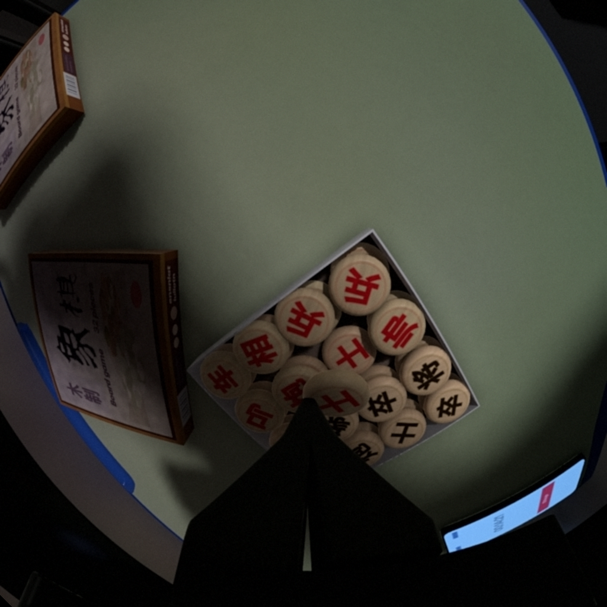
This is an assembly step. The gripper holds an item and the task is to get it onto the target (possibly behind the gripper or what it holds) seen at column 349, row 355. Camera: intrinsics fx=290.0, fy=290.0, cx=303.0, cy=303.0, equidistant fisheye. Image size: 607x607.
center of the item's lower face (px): (336, 386)
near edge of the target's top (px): (347, 331)
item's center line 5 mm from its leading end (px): (336, 396)
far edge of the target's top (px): (351, 377)
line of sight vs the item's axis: 54°
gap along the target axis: 2.39 cm
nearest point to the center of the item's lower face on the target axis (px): (353, 381)
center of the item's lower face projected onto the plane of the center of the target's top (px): (335, 360)
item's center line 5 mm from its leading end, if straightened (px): (336, 393)

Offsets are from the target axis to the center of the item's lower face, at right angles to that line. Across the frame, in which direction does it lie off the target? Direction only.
left

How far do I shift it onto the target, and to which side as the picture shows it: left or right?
7.3 mm to the right

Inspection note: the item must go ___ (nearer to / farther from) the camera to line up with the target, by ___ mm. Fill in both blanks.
Nearer to, 1.6 mm

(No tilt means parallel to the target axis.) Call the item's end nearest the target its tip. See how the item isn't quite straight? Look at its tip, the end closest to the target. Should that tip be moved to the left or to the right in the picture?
Left

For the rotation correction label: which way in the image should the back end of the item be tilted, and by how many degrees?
Right, 4°

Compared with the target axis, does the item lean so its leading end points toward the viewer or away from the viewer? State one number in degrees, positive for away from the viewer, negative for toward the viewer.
-21
